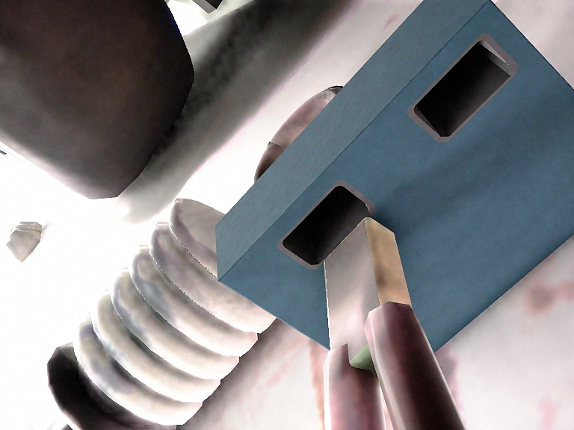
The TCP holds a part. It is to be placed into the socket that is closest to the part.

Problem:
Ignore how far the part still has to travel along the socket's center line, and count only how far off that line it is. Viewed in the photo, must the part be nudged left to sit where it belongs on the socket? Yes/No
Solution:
Yes
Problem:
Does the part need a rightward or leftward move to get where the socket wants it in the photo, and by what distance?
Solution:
Leftward, 6.7 mm
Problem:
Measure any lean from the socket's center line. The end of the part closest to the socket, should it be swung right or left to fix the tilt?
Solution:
It should be swung left.
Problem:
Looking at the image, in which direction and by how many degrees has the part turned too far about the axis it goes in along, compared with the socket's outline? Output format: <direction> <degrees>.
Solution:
counterclockwise 5
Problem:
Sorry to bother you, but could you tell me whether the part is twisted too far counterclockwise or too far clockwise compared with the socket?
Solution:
Counterclockwise
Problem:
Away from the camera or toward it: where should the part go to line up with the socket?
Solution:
Toward it
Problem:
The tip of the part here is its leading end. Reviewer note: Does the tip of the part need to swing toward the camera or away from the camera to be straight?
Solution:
The tip needs to swing 3° toward the camera.
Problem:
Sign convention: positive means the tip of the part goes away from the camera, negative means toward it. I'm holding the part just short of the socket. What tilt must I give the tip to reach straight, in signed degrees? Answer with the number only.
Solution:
-3
